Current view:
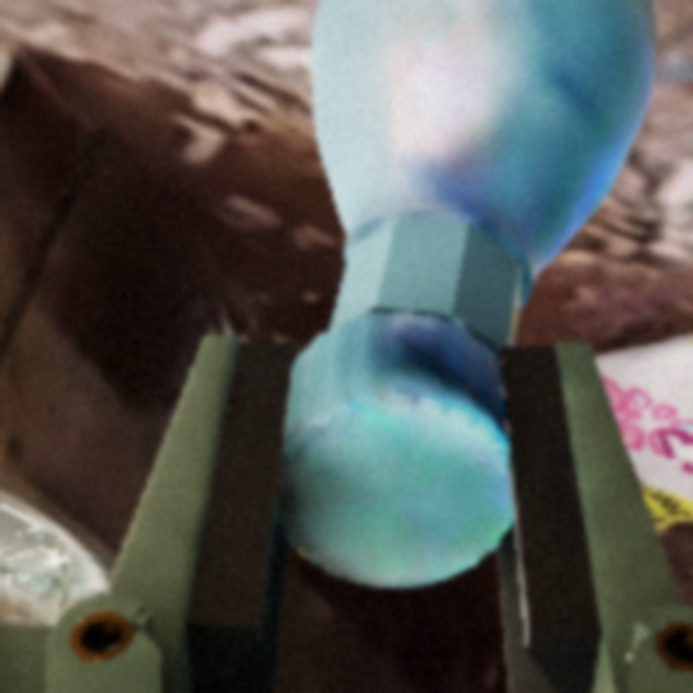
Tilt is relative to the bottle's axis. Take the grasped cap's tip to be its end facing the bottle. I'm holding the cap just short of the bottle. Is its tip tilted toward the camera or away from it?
Away from the camera.
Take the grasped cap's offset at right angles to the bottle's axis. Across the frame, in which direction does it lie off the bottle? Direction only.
left
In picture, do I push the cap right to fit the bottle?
Yes
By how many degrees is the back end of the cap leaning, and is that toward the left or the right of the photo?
7°, toward the right.
